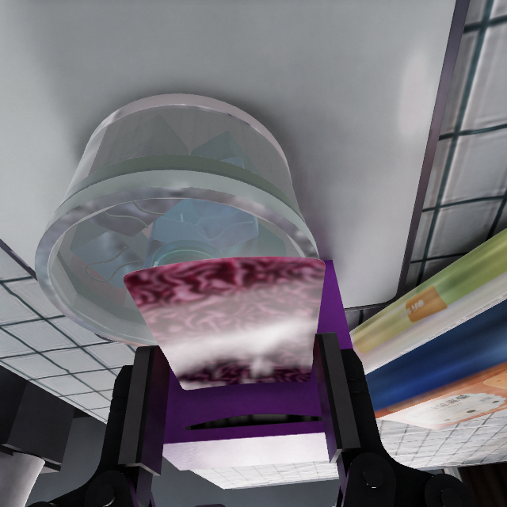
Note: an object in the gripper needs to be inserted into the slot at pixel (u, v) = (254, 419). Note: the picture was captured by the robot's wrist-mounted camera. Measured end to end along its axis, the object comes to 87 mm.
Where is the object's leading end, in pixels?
(246, 384)

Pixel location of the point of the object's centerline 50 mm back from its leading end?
(235, 328)

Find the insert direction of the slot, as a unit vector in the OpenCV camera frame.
[0.07, 0.63, 0.77]

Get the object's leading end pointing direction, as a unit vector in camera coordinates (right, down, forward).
[0.06, 0.65, 0.76]

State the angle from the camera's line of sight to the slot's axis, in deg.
16°

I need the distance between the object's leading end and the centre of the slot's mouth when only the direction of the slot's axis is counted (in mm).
14.6 mm

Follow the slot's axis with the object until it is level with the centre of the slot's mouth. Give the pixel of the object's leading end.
(249, 395)

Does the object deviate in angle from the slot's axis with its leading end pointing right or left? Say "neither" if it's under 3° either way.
neither

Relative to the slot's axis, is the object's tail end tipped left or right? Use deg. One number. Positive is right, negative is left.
+1

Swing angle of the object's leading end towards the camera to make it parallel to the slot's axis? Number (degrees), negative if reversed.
-1

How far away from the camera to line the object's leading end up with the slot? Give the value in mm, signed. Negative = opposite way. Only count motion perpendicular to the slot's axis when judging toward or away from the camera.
-11.1

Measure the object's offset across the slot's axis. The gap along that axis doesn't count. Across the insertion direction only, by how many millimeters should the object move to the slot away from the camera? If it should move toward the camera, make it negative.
-11.1 mm
